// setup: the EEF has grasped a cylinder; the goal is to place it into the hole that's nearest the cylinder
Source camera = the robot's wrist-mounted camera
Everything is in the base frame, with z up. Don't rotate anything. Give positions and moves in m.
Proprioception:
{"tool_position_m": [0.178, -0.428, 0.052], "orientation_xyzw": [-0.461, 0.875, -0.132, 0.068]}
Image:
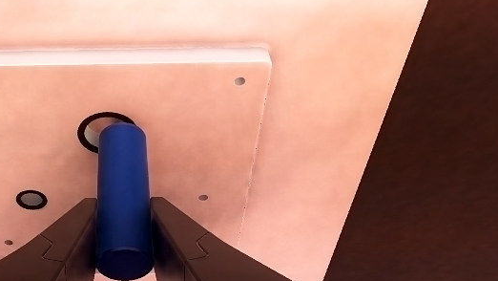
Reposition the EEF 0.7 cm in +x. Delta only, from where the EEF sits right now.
[0.007, 0.000, 0.000]

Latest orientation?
[-0.461, 0.875, -0.132, 0.068]

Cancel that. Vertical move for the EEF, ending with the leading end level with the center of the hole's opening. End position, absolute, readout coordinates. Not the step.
[0.178, -0.428, 0.044]
